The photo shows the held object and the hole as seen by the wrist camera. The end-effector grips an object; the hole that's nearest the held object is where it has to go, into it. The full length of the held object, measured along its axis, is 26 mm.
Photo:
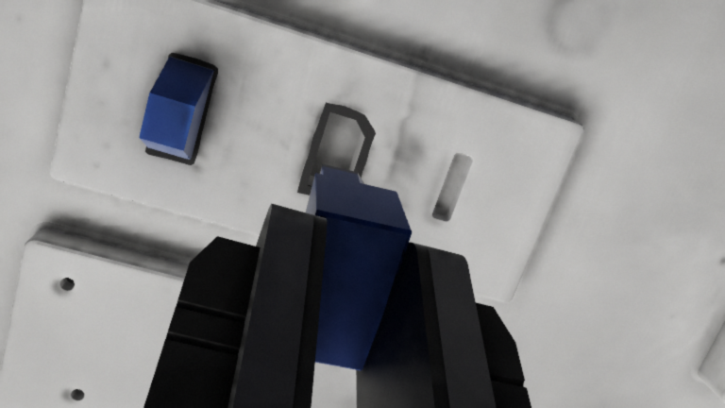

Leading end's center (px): [336, 220]
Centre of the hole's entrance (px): [338, 155]
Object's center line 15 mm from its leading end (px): [340, 260]
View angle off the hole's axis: 14.2°
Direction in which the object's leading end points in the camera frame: [-0.07, -0.35, 0.93]
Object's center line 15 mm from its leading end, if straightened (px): [340, 256]
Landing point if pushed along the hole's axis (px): [327, 148]
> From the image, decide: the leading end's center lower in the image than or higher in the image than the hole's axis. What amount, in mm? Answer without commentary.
1.7 mm higher
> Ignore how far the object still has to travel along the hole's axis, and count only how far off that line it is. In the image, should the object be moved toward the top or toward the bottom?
Bottom
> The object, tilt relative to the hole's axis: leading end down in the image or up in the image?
Up
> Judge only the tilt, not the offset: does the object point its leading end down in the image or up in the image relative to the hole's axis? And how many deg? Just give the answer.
2.3° up
